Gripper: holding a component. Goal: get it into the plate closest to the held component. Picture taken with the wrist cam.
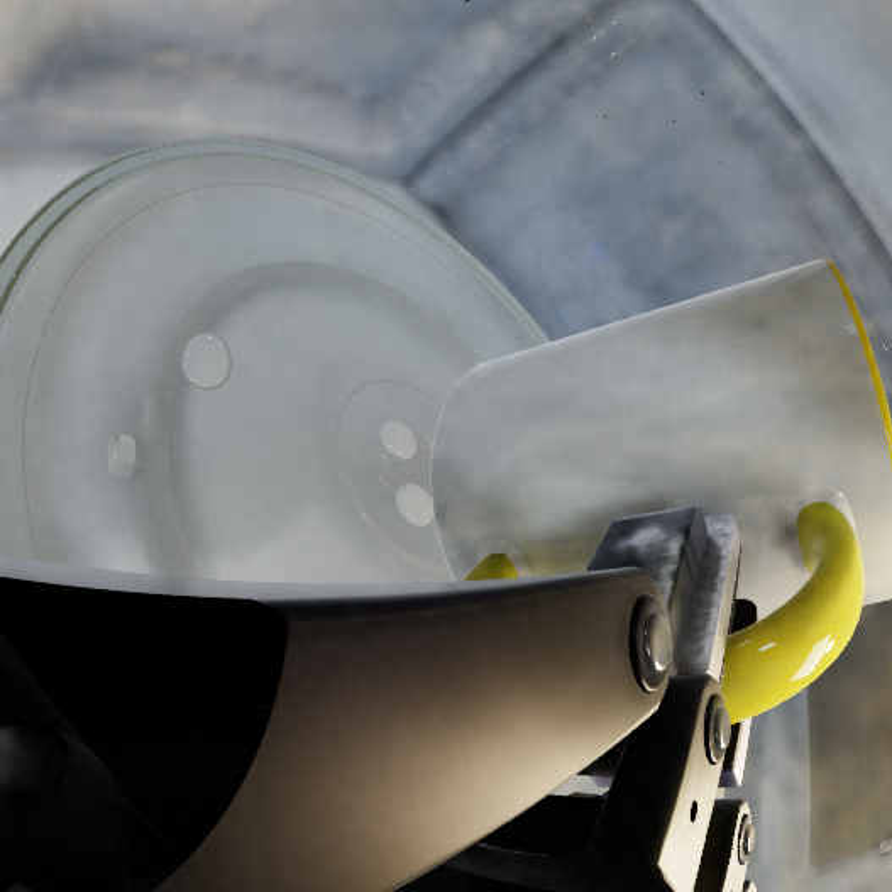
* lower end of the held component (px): [519, 500]
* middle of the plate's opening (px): [443, 459]
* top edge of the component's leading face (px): [478, 366]
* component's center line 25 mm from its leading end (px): [599, 486]
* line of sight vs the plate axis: 53°
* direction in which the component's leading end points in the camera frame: [-0.86, 0.26, 0.43]
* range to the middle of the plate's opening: 17.2 cm
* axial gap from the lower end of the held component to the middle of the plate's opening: 17.1 mm
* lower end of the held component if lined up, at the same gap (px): [482, 433]
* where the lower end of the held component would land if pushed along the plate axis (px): [478, 523]
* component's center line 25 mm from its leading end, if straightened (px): [588, 460]
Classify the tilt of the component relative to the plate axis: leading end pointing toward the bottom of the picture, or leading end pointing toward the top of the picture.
up
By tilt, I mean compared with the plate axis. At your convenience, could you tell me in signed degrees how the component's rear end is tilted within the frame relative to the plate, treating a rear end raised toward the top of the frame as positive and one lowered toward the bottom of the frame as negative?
-18°
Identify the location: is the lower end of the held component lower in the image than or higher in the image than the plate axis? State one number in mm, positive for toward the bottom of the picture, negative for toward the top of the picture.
22.1
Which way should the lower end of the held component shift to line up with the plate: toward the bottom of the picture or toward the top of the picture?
up
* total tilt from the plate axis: 18°
